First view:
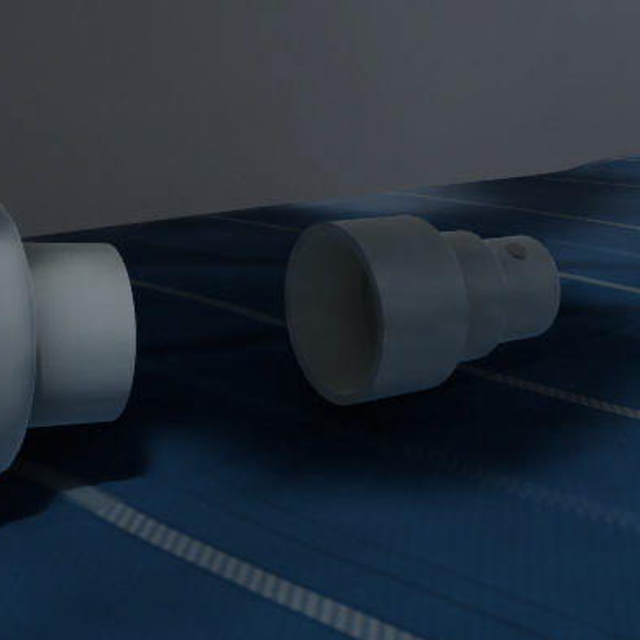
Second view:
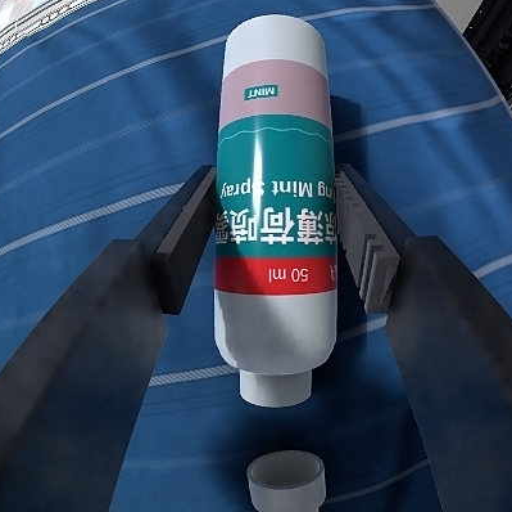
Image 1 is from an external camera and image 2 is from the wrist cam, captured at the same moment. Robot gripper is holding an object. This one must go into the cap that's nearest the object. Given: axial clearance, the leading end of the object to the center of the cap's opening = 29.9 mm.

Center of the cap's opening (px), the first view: (331, 314)
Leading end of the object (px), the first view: (106, 332)
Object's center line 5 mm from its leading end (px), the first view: (60, 333)
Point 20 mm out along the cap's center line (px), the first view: (188, 334)
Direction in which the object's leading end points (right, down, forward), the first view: [0.78, -0.02, 0.63]
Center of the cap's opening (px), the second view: (285, 468)
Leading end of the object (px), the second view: (275, 391)
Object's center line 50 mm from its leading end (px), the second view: (275, 222)
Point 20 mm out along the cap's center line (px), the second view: (279, 418)
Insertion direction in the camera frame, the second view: [0.10, 0.96, -0.25]
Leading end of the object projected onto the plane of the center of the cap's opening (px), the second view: (284, 471)
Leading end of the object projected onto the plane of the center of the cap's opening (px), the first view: (332, 301)
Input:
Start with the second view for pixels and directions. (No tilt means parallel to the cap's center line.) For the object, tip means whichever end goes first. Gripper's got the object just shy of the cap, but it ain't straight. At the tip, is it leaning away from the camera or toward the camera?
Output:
Away
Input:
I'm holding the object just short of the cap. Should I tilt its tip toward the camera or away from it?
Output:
Toward the camera.
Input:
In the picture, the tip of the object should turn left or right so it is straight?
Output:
right
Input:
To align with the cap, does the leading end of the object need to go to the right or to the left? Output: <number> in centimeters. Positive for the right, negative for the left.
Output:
+0.02
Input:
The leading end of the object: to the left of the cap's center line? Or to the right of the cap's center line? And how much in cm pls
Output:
Left, 0.02 cm
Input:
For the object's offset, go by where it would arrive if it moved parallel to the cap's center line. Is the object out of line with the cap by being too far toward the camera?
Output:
Yes
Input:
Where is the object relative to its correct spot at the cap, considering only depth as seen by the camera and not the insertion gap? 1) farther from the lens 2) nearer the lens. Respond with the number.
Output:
2
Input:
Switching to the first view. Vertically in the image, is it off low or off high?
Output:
High
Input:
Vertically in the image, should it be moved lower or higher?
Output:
Lower
